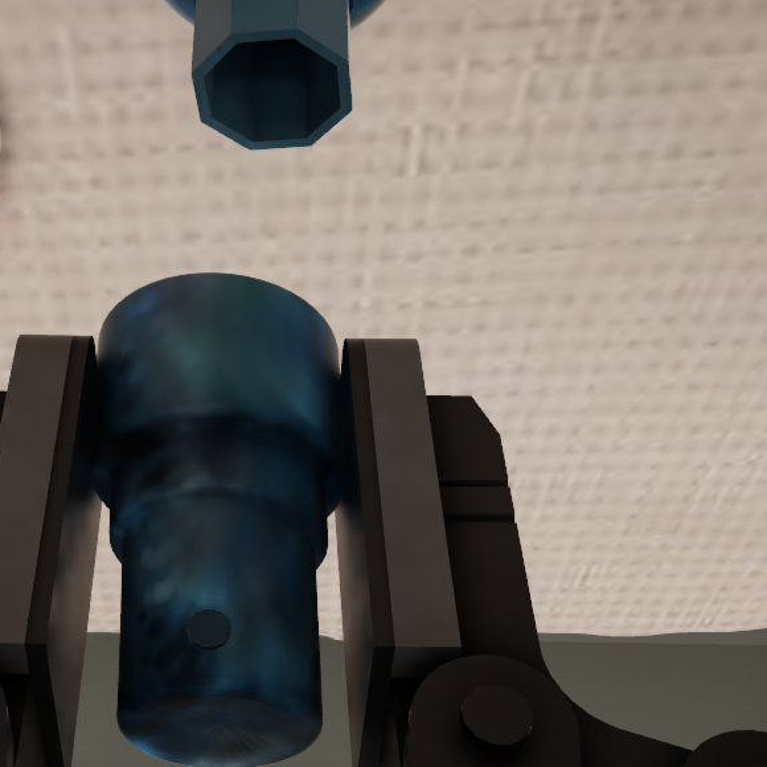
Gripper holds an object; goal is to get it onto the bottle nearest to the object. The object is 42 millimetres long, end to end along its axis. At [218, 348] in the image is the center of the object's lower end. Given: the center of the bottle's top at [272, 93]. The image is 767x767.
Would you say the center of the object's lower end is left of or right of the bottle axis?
Left
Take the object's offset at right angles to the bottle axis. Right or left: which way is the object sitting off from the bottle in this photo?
left
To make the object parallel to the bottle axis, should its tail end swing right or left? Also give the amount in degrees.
0.0°
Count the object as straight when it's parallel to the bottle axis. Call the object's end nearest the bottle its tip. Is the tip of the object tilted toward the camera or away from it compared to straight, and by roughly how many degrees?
Away from the camera, 3.4°
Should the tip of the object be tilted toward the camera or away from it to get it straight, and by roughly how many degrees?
Toward the camera, 3.4°
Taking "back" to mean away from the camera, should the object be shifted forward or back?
forward
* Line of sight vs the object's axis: 50.0°
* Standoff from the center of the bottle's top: 34.0 mm
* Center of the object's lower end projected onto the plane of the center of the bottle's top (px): [225, 112]
